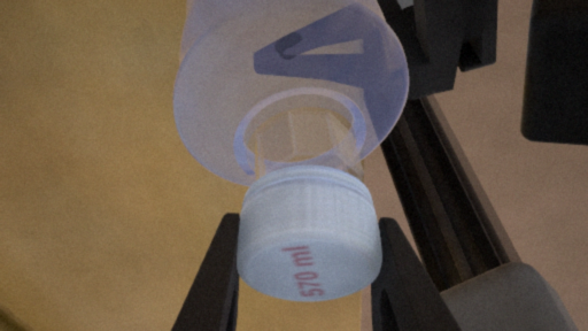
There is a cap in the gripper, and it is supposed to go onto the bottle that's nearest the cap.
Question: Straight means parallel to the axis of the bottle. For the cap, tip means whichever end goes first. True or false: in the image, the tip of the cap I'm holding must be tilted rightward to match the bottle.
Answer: False
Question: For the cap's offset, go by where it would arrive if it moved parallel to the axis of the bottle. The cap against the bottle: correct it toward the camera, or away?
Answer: toward the camera
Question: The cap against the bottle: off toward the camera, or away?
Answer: away
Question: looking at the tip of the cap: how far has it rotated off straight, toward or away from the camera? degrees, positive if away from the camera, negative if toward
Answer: -2°
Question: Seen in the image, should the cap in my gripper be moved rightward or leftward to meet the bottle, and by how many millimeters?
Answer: Rightward, 1.4 mm
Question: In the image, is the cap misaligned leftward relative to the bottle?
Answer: Yes
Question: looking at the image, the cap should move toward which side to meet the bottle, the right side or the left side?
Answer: the right side
